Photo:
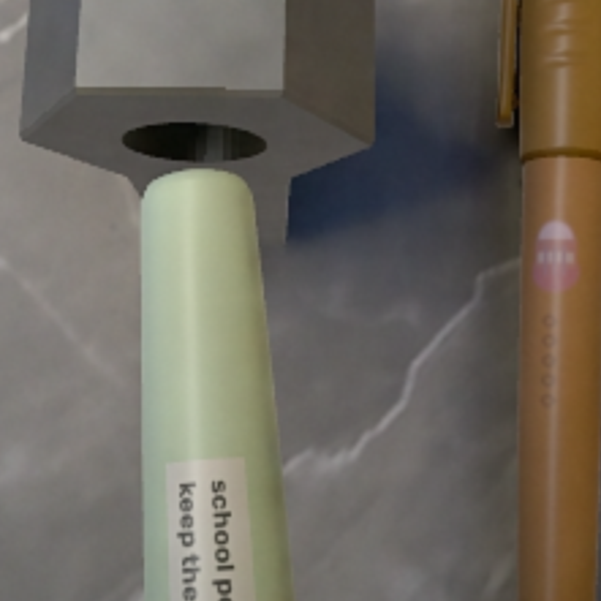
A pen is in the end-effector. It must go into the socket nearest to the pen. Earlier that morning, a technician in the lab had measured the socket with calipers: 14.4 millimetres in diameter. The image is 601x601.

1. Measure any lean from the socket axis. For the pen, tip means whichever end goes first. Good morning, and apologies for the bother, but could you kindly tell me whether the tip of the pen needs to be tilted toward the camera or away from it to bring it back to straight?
Toward
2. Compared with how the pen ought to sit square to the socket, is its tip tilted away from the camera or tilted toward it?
Away from the camera
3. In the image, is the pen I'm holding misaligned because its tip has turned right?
No
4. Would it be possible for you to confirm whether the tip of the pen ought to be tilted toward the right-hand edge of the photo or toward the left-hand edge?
It ought to be tilted toward the right-hand edge.
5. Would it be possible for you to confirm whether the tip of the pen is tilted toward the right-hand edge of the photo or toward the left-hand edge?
It is tilted toward the left-hand edge.
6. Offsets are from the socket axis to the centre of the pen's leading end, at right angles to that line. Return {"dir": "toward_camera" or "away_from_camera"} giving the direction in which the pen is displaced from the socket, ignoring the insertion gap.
{"dir": "toward_camera"}
